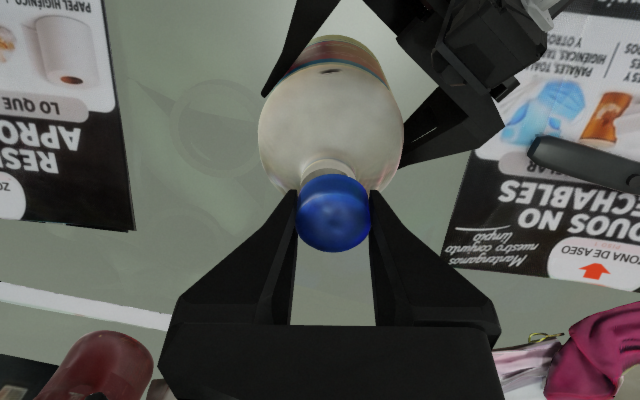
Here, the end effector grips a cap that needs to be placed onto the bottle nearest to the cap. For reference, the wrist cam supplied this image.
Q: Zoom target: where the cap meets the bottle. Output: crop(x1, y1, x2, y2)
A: crop(260, 130, 390, 260)
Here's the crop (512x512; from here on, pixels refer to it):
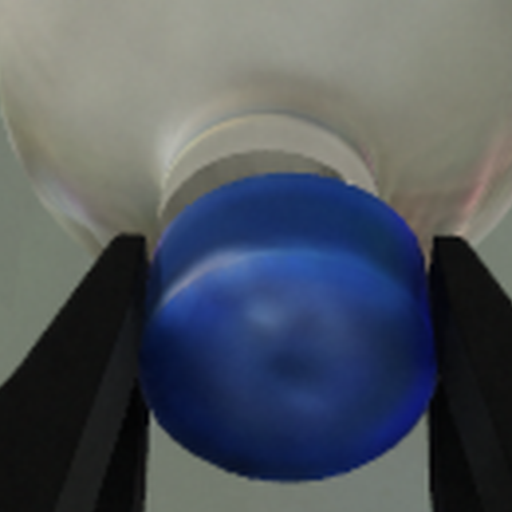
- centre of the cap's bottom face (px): [288, 287]
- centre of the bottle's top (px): [267, 254]
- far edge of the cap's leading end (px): [284, 390]
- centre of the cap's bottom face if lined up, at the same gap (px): [266, 288]
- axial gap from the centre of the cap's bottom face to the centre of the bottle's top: 7.1 mm
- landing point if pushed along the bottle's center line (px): [288, 253]
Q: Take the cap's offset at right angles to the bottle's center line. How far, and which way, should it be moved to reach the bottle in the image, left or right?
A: 2.2 mm left
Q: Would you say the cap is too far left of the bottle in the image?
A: No
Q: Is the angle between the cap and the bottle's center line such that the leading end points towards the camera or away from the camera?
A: towards
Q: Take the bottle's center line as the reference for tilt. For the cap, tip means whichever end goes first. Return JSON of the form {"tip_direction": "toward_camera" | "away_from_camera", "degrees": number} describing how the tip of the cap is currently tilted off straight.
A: {"tip_direction": "toward_camera", "degrees": 9}
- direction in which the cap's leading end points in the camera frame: [0.03, -0.62, 0.78]
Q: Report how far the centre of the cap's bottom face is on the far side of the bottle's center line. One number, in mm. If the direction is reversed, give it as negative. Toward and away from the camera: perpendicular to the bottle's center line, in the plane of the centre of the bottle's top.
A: -0.2
